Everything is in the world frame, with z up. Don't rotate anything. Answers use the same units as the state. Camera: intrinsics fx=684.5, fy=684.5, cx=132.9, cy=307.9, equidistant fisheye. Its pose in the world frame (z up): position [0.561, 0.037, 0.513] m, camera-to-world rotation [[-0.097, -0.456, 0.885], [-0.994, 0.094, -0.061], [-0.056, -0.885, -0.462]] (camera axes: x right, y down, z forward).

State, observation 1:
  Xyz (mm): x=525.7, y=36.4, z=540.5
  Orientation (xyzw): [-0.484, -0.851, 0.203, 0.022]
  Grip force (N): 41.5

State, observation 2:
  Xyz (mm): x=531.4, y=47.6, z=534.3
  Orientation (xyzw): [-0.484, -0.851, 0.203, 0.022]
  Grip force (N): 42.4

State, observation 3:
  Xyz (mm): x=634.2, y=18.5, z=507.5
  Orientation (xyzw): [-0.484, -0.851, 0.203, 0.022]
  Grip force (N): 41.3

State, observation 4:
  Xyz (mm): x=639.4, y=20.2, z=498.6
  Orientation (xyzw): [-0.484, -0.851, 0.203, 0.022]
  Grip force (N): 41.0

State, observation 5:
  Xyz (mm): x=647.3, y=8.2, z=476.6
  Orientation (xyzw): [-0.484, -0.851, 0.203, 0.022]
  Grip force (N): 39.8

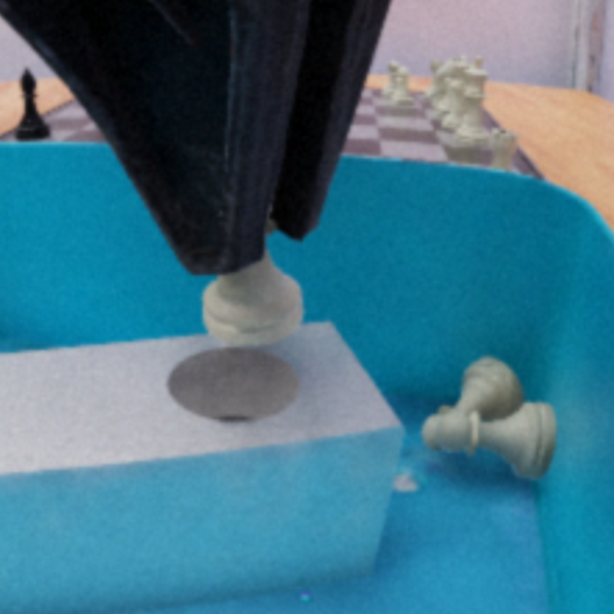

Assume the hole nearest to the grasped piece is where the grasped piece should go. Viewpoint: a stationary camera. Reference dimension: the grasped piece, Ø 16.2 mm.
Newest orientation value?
[-0.484, -0.851, 0.203, 0.022]

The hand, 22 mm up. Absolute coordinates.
x=647.3, y=8.2, z=498.6
